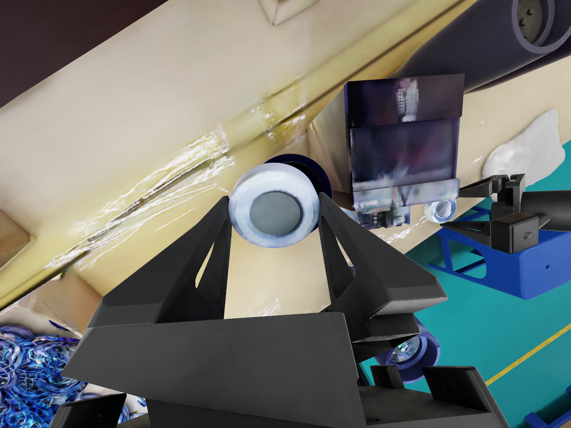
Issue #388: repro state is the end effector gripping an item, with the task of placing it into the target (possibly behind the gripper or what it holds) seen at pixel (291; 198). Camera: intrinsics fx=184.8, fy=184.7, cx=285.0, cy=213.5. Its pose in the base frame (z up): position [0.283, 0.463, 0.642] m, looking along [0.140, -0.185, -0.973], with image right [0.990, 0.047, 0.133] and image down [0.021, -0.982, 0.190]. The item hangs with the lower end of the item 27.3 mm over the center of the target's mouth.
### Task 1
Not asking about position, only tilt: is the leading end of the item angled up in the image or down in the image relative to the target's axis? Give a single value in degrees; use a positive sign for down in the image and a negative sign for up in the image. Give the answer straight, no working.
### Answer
-22
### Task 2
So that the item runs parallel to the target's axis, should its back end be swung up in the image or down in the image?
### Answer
up
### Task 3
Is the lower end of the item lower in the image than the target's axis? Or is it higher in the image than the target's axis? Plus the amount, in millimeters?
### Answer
lower, 1 mm
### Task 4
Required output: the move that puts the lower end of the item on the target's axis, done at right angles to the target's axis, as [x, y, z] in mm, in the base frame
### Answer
[16.7, 2.0, 0.0]
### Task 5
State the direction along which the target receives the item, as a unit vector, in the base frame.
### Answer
[0.00, 0.00, -1.00]
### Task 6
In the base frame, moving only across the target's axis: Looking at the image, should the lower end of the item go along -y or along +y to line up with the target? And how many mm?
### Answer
+y, 2 mm
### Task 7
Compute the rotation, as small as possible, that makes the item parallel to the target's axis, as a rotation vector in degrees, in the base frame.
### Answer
[-22, 2, 0]
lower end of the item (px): (274, 204)
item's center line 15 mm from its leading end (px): (275, 215)
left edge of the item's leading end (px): (231, 203)
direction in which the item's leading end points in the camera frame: [-0.07, -0.54, 0.84]
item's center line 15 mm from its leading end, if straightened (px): (276, 207)
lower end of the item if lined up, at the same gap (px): (297, 202)
